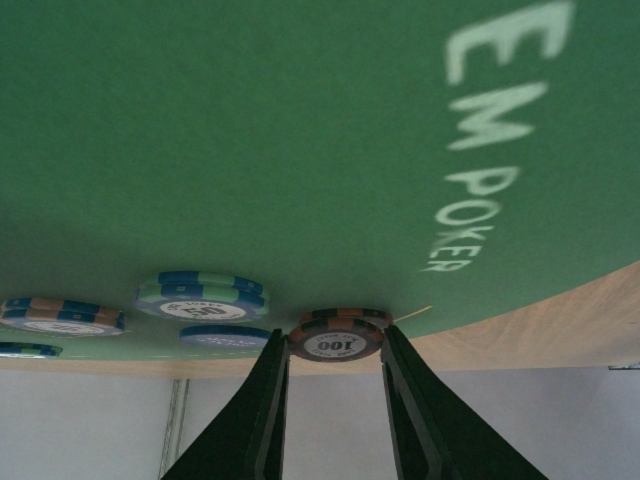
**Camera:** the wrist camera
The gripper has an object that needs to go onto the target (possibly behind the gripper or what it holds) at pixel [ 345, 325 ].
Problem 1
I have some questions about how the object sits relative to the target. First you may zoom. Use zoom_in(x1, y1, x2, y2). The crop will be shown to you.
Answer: zoom_in(220, 220, 440, 440)
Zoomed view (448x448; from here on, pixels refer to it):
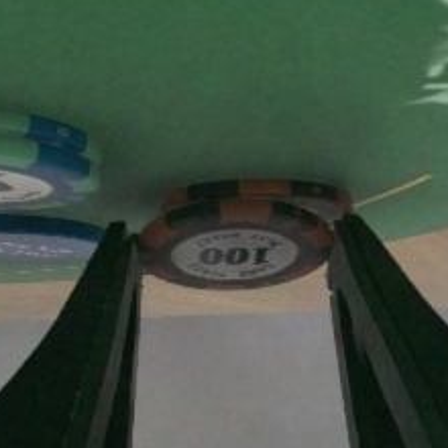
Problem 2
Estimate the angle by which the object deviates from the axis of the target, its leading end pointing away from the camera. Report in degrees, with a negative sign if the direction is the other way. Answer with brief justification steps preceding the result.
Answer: If it were straight, the object would be seen about 81° from end-on
It's seen about 67° from end-on
Its back end leans 81 - 67 = 14° toward the camera, so its leading end points away from the camera
=> 14
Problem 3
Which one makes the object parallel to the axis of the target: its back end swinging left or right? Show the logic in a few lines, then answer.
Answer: Leading end at (234, 241)
10 mm back along its center line: (236, 290)
If it were straight, that would be at (234, 293)
The difference has a component of 2.0 px right
At about 5.09 px/mm, that's 2.0 / 5.09 = 0.4 mm
Its back end leans asin(0.4 / 10) = 2° that way, so its leading end points left
=> Left
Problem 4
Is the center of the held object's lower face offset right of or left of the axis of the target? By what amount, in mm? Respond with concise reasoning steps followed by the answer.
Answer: Leading end at (234, 241), target at (256, 215)
Gap along the axis ≈ 5.2 mm
Pushed straight on, it lands at (233, 215)
Its miss has a component of 22.6 px left
Scale that way ≈ 4.83 px/mm
Offset = 22.6 / 4.83 = 4.7 mm
=> Left, 4.7 mm
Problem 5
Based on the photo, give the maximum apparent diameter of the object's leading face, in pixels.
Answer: 195 px
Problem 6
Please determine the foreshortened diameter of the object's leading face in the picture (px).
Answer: 81 px
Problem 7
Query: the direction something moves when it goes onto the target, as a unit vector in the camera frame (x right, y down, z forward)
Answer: [0.00, -0.91, 0.42]
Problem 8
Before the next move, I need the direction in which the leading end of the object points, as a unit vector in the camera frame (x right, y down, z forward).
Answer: [-0.02, -0.77, 0.64]
